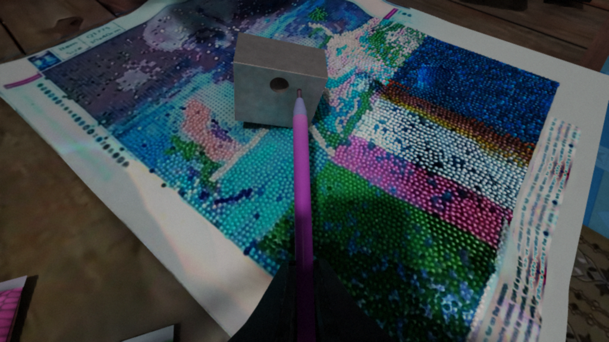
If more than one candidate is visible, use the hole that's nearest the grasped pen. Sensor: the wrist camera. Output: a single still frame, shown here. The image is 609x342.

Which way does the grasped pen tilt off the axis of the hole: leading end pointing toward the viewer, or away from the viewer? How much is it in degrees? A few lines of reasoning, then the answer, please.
If it were straight, the grasped pen would be seen about 41° from end-on
It's seen about 52° from end-on
Its rear end leans 52 - 41 = 11° away from the viewer, so its leading end points toward the viewer
Answer: Toward, 11 degrees
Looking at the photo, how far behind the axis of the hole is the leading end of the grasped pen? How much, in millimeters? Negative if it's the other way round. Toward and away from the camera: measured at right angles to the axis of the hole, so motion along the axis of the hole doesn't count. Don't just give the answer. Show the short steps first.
Leading end at (299, 89), hole at (279, 85)
Gap along the axis ≈ 7.1 mm
Pushed straight in, it lands at (298, 80)
Its miss has a component of 5.2 px toward the viewer
Scale that way ≈ 1.56 px/mm
Offset = 5.2 / 1.56 = 3.3 mm
Answer: -3.3
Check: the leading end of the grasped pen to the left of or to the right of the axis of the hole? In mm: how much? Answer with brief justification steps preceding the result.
Leading end at (299, 89), hole at (279, 85)
Gap along the axis ≈ 7.1 mm
Pushed straight in, it lands at (298, 80)
Its miss has a component of 19.6 px to the right
Scale that way ≈ 1.89 px/mm
Offset = 19.6 / 1.89 = 10.4 mm
Answer: Right, 10.4 mm
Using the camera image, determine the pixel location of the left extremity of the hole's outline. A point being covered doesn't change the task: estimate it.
(269, 85)
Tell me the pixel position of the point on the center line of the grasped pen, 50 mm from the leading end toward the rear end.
(302, 184)
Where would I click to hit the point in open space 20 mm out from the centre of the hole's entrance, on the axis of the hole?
(278, 113)
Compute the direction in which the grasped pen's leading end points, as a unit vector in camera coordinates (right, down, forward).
[-0.03, -0.95, 0.33]
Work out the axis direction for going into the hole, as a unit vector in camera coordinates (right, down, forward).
[-0.04, -0.87, 0.50]
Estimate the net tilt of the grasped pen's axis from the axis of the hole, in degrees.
11 degrees
